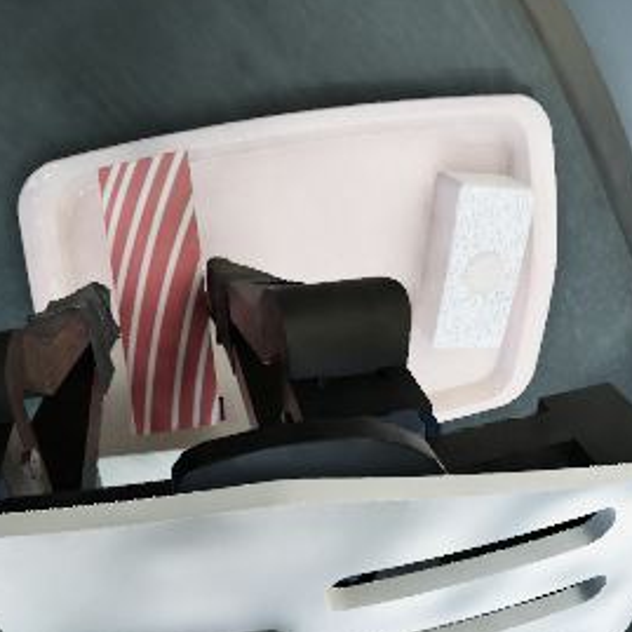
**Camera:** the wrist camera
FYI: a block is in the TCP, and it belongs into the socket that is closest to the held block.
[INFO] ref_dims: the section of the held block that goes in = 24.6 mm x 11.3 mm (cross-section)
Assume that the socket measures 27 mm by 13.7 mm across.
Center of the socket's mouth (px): [183, 413]
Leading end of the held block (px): [178, 424]
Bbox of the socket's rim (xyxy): [140, 396, 227, 430]
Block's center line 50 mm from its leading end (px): [153, 252]
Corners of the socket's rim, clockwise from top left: [141, 406], [222, 396], [227, 420], [140, 430]
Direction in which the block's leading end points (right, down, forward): [0.14, 0.97, 0.20]
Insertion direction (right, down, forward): [0.11, 0.87, 0.48]
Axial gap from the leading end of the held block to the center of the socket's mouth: 6 mm
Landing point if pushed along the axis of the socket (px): [181, 440]
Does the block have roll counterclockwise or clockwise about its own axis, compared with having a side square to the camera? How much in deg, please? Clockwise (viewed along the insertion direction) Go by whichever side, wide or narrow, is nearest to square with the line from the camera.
Clockwise, 0.9 degrees
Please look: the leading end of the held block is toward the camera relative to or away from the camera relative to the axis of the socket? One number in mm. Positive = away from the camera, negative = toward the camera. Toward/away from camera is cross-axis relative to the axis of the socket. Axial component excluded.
-14
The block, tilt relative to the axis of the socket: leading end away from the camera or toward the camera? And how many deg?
Toward, 16.7 degrees
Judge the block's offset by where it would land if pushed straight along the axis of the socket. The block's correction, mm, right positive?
2 mm
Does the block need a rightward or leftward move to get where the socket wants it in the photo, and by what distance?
Rightward, 2 mm
